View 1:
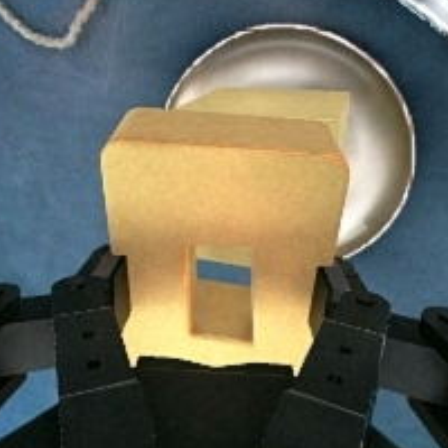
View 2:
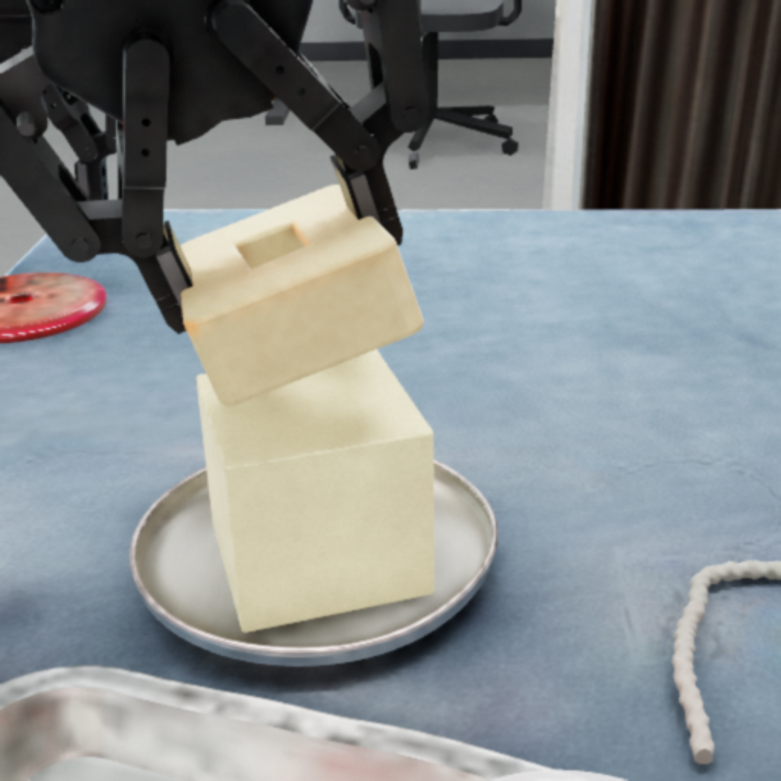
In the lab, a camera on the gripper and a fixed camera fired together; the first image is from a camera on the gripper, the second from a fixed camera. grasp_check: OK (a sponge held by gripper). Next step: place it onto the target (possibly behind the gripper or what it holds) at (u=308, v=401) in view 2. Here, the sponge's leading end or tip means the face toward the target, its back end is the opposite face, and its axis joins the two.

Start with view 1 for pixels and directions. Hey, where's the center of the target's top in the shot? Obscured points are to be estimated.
(246, 196)
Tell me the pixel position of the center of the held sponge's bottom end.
(222, 241)
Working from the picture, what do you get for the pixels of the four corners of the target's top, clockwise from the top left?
(166, 110), (339, 120), (325, 282), (174, 256)
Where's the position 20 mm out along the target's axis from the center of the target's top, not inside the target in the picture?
(232, 216)
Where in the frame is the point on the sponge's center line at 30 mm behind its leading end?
(218, 297)
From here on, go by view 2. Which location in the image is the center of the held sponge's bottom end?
(305, 322)
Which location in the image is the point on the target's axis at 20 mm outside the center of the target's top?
(305, 349)
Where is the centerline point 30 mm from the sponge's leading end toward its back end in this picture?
(273, 243)
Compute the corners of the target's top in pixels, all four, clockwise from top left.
(194, 373), (377, 347), (435, 431), (224, 466)
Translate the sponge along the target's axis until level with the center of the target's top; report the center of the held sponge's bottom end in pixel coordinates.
(309, 390)
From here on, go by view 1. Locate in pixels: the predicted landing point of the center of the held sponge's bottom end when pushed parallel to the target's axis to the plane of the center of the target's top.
(242, 212)
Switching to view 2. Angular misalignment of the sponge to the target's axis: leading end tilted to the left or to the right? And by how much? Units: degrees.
right, 18°
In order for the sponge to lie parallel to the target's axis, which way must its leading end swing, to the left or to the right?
left
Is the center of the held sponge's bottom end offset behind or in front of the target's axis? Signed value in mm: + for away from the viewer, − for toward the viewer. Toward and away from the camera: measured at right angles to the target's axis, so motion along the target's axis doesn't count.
+7.9
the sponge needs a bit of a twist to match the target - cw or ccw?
ccw
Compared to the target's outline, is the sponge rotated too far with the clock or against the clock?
with
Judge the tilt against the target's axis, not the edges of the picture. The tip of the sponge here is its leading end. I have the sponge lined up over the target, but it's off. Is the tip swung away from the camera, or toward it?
Toward the camera.
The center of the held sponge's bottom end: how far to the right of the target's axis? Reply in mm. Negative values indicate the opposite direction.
+0.5
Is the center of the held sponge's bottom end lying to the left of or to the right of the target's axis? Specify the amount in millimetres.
right, 0.5 mm
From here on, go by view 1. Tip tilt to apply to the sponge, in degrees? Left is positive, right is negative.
-17°
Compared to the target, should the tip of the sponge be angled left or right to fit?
Right.
